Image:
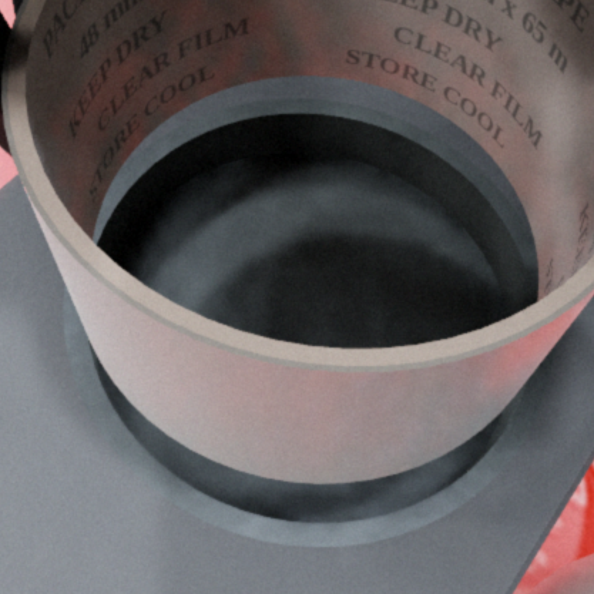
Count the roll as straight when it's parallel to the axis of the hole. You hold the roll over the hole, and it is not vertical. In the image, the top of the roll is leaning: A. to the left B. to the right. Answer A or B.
A

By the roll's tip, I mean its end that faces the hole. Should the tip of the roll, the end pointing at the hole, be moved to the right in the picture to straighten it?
No

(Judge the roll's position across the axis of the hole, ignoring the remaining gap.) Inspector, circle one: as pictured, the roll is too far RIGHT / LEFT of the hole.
Left

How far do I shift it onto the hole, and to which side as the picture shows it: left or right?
1.7 mm to the right
